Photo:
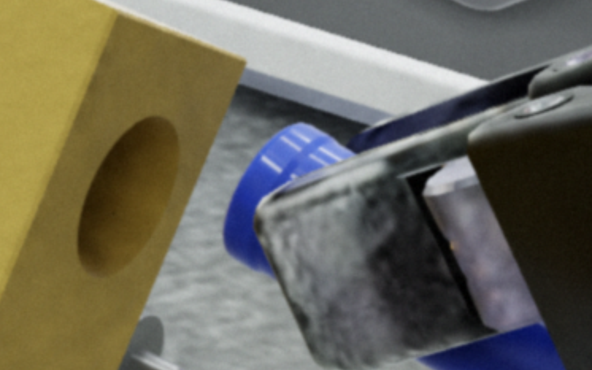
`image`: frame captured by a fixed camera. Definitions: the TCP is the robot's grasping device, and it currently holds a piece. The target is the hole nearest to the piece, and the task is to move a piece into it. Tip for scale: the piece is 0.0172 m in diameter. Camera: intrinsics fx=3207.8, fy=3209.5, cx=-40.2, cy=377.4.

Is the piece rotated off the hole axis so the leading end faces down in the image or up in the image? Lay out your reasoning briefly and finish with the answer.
Leading end at (264, 187)
30 mm back along its center line: (487, 316)
If it were straight, that would be at (495, 290)
The difference has a component of 26.5 px down in the image
At about 9.27 px/mm, that's 26.5 / 9.27 = 2.9 mm
Its tail end leans asin(2.9 / 30) = 6° that way, so its leading end points up in the image
Final answer: up
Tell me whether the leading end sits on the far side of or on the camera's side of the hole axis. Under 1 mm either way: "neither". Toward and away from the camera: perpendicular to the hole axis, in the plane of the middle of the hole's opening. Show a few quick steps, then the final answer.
Leading end at (264, 187), hole at (128, 197)
Gap along the axis ≈ 9.6 mm
Pushed straight in, it lands at (193, 156)
Its miss has a component of 42.6 px away from the camera
Scale that way ≈ 3.94 px/mm
Offset = 42.6 / 3.94 = 10.8 mm
Final answer: far side
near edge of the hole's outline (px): (91, 181)
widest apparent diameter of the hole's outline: 174 px
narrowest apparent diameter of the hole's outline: 78 px
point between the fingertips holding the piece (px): (362, 242)
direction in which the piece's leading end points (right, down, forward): [-0.77, -0.49, 0.40]
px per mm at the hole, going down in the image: 9.0
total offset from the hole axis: 13.0 mm
